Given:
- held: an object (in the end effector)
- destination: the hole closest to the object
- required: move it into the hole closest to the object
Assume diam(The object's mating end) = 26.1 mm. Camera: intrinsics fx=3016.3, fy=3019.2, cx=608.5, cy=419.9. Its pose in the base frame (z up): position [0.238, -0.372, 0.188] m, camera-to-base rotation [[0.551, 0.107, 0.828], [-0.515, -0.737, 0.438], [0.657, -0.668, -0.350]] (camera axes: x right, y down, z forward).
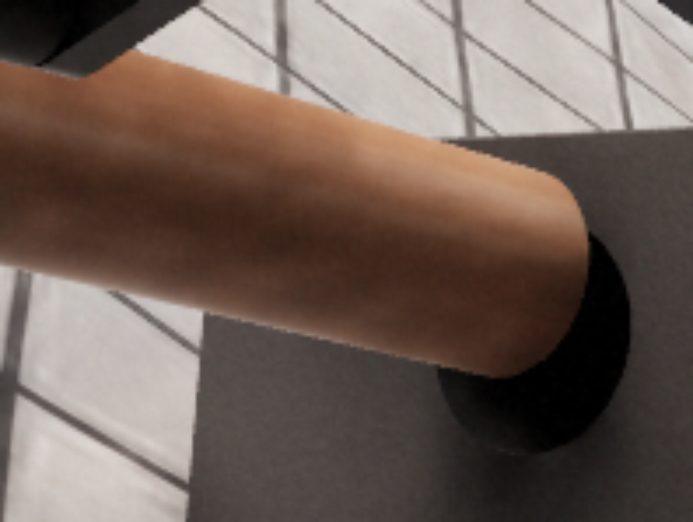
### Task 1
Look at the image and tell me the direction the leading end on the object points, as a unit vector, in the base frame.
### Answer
[0.98, -0.16, 0.10]
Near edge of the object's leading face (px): [588, 291]
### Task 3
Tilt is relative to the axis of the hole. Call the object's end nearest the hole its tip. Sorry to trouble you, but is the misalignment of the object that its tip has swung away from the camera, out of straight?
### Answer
No
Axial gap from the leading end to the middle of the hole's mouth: 3 mm
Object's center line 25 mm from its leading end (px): [365, 233]
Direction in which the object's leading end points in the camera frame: [0.69, 0.16, 0.71]
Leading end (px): [516, 274]
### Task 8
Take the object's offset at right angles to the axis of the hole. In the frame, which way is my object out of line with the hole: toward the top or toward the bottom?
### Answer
top
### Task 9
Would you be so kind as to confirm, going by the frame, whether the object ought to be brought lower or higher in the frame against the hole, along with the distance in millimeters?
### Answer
Lower, 7 mm
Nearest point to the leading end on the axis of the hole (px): [516, 331]
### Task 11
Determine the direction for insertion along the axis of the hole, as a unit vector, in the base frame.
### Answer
[1.00, 0.00, 0.00]
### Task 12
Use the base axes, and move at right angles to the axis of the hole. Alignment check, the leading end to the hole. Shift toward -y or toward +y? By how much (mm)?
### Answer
6 mm -y
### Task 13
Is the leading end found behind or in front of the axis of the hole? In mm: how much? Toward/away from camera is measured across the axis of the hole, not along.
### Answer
2 mm behind
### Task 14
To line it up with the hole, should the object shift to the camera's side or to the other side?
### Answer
the camera's side
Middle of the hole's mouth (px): [530, 335]
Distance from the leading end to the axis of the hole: 7 mm
